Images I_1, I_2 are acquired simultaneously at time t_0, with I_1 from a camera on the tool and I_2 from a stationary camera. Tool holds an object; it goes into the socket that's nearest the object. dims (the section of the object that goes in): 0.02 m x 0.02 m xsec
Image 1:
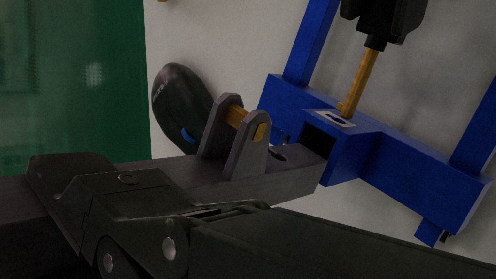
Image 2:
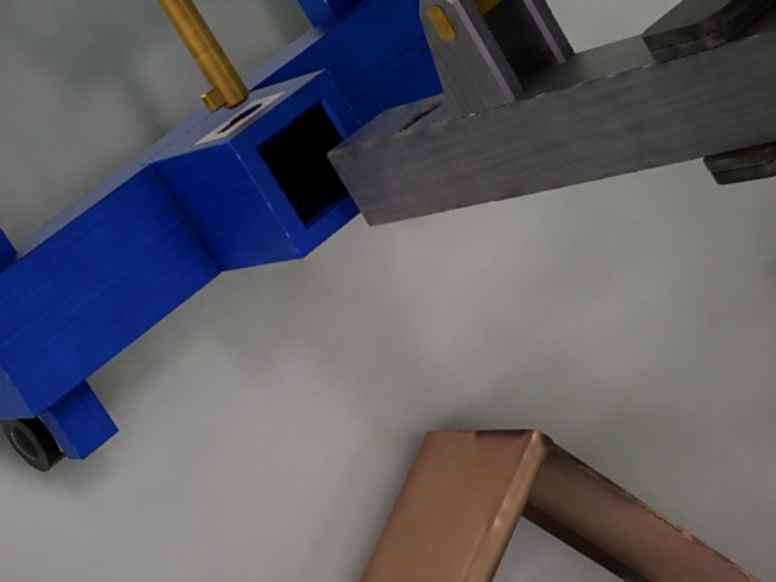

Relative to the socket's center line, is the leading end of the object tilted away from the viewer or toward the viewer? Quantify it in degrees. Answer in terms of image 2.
0°
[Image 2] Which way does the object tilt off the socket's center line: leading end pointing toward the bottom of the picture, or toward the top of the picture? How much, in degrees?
Down, 1°
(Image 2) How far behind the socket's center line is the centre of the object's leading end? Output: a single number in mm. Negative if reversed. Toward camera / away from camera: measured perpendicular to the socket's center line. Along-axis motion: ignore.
9
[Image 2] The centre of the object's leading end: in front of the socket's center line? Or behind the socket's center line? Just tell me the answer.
Behind
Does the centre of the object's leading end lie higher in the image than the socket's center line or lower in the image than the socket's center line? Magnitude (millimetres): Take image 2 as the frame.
Lower, 5 mm
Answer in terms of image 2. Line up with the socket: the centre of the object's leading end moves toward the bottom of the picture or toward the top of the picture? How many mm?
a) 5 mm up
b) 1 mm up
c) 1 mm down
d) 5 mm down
a
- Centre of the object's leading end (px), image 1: [306, 168]
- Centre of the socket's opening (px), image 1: [313, 147]
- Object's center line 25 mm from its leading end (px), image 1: [278, 173]
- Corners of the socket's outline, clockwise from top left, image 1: [305, 121], [336, 139], [321, 174], [291, 155]
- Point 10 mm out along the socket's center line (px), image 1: [302, 149]
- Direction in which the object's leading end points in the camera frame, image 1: [0.64, -0.06, 0.76]
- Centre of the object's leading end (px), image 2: [376, 168]
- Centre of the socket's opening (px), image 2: [315, 162]
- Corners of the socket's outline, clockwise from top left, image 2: [257, 148], [323, 99], [370, 176], [306, 226]
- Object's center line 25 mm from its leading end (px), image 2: [436, 153]
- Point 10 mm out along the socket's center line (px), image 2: [336, 157]
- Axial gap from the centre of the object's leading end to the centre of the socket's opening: 11 mm
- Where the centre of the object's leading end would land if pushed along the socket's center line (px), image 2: [352, 174]
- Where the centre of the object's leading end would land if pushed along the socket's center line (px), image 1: [317, 165]
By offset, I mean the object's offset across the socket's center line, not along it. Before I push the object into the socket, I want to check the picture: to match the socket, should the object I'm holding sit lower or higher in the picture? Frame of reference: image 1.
higher
